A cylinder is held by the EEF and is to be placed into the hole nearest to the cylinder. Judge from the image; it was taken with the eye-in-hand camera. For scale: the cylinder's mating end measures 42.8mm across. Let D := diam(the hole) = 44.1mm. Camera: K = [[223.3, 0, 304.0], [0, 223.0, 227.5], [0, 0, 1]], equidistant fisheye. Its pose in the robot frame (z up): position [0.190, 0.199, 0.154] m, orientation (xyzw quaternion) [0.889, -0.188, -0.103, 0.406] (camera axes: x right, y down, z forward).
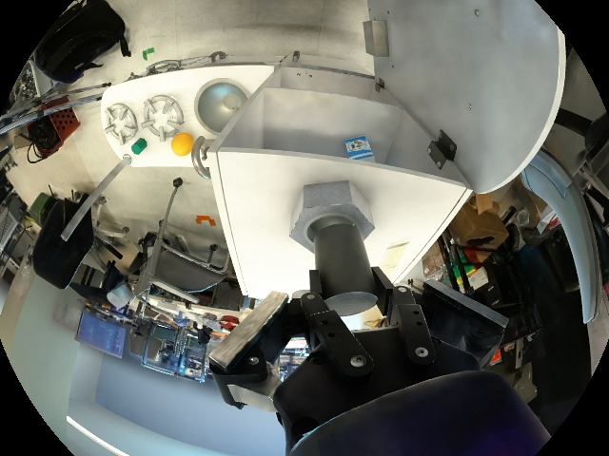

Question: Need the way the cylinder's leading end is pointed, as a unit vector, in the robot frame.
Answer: [-0.08, -0.02, -1.00]
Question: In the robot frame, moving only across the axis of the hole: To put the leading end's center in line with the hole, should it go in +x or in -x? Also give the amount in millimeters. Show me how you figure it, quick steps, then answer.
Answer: Move right ≈ -5.0 mm, along [0.96, -0.28, 0.00]
Move away from the camera ≈ -1.7 mm, along [-0.28, -0.96, 0.00]
x: -5.0 × 0.96 + -1.7 × -0.28 = -4.3 mm
So: -x, 4.3 mm
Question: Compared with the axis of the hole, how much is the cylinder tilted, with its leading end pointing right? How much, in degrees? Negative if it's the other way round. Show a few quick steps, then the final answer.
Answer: Leading end at x=337, y=239
50 mm back along its center line: x=346, y=291
If it were straight, that would be at x=341, y=292
The difference has a component of 5.0 px right
At about 1.35 px/mm, that's 5.0 / 1.35 = 3.7 mm
Its rear end leans asin(3.7 / 50) = 4° that way, so its leading end points left
So: -4
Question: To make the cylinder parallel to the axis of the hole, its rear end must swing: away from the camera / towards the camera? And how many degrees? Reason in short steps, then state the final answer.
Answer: If it were straight, the cylinder would be seen about 53° from end-on
It's seen about 51° from end-on
Its rear end leans 53 - 51 = 2° towards the camera, so its leading end points away from the camera
So: away, 2°
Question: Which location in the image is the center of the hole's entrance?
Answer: x=331, y=232
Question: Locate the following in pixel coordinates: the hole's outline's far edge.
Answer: x=333, y=247
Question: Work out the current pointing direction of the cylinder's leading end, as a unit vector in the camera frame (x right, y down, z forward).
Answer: [-0.04, -0.72, 0.69]
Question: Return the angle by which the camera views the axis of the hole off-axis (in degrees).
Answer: 51°
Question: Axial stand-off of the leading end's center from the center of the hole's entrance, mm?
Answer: 6.8 mm
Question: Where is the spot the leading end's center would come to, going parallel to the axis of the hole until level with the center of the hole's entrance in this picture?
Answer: x=337, y=233
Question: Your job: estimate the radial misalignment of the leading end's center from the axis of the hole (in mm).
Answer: 5.2 mm
